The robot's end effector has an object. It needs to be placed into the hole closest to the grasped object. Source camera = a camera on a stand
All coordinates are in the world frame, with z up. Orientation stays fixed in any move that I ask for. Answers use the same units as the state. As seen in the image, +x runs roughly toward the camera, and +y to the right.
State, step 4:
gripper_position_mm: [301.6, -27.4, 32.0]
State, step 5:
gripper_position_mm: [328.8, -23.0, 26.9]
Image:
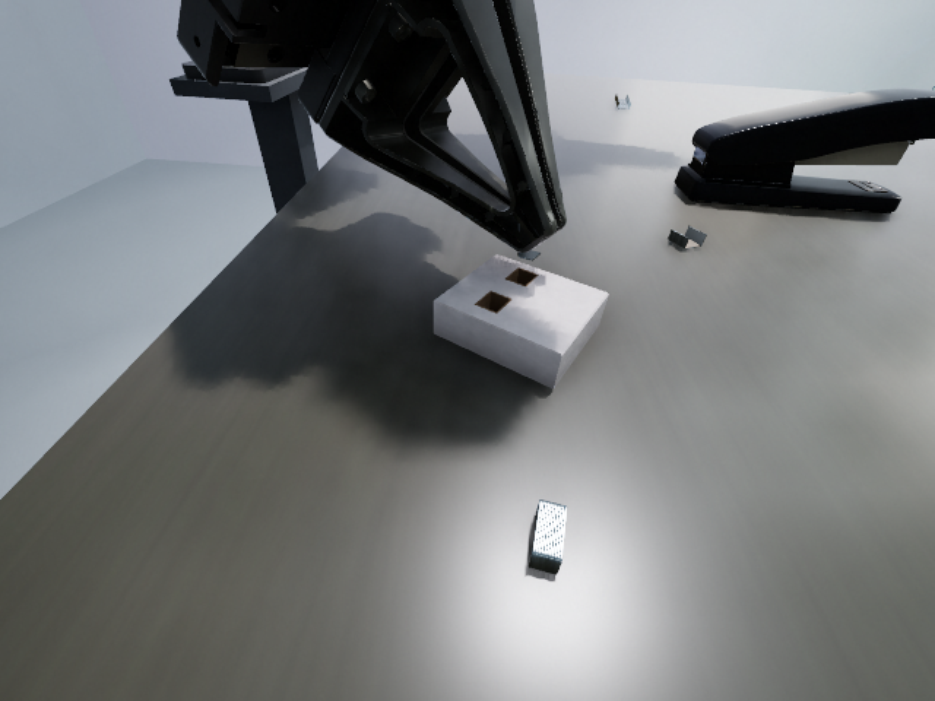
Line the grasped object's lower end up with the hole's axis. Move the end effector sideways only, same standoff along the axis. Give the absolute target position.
[331.8, -24.5, 26.9]
